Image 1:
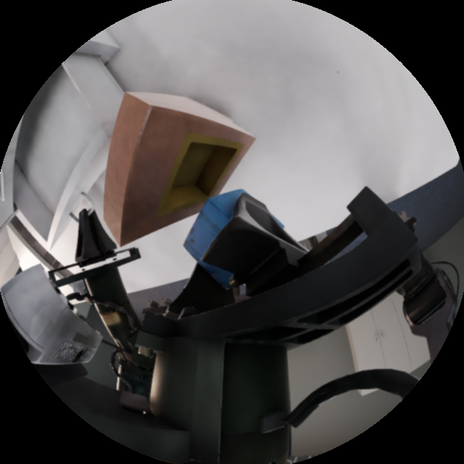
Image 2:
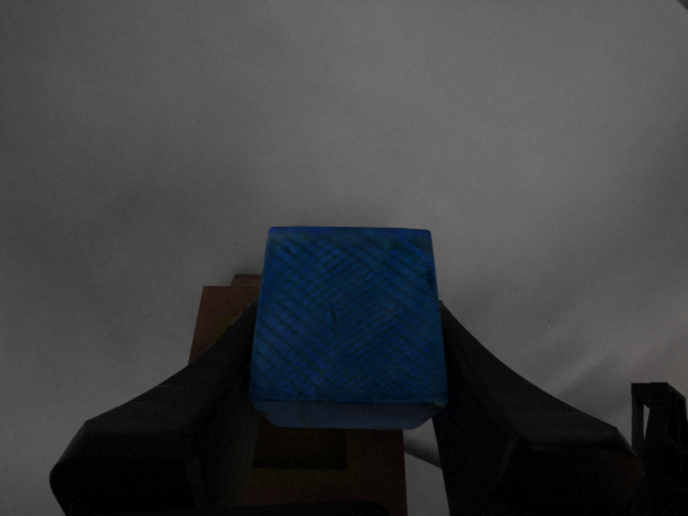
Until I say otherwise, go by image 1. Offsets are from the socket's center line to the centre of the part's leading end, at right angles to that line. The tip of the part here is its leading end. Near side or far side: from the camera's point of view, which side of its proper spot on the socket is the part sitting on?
Far side
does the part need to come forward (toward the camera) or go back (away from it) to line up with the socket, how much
forward, 21.8 mm
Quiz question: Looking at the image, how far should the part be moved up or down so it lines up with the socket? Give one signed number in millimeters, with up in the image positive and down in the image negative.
+15.5 mm
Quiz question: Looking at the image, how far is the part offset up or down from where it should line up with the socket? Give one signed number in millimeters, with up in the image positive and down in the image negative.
-15.5 mm
